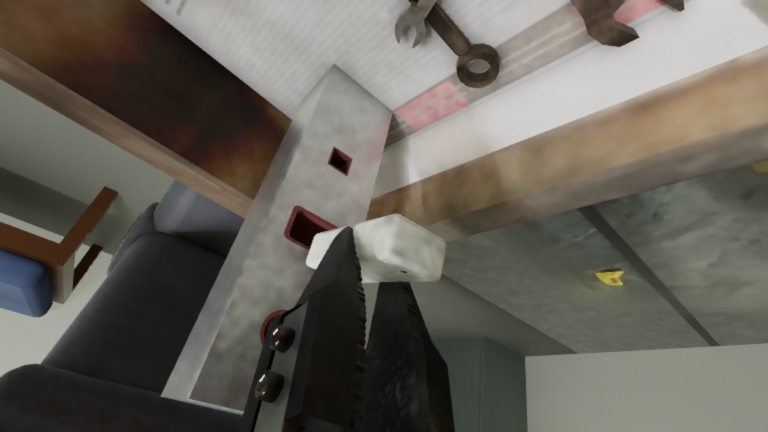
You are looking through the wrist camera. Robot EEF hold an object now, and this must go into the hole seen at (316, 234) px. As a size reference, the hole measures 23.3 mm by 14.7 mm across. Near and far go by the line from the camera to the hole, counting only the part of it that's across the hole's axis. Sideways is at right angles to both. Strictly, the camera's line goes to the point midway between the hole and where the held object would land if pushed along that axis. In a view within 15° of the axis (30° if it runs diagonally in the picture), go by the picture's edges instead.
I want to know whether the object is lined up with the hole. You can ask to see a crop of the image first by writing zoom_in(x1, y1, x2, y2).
zoom_in(170, 160, 430, 420)
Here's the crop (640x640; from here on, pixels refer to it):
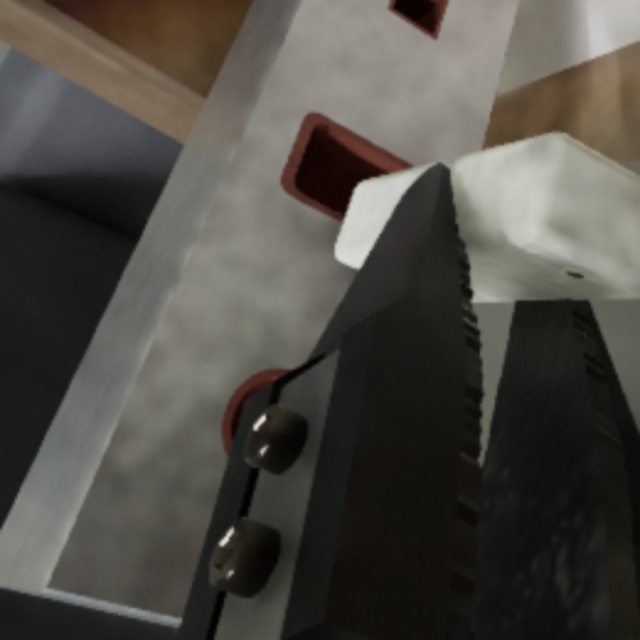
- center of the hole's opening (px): [359, 182]
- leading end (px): [401, 243]
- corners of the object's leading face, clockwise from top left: [354, 178], [466, 229], [445, 305], [327, 259]
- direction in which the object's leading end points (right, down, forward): [-0.62, 0.16, 0.77]
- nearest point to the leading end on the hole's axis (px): [423, 145]
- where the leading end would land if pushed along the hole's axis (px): [335, 273]
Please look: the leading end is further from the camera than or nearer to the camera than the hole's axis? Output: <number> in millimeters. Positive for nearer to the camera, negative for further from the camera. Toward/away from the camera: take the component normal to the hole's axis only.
13.0
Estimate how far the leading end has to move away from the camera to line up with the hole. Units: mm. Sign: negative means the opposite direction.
13.0
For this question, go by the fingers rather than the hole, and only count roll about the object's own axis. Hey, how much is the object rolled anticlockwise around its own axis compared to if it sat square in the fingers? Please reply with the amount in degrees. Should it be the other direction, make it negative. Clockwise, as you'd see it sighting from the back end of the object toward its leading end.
9.7
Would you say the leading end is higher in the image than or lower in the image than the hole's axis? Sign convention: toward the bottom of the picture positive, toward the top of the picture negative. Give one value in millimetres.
12.3
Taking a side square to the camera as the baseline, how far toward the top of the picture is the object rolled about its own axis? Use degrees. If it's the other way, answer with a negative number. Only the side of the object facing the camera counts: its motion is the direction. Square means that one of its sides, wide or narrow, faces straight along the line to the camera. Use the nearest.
26.7
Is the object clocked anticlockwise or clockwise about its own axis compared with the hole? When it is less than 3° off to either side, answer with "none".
anticlockwise
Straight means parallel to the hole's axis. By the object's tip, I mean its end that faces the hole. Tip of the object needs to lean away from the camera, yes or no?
No
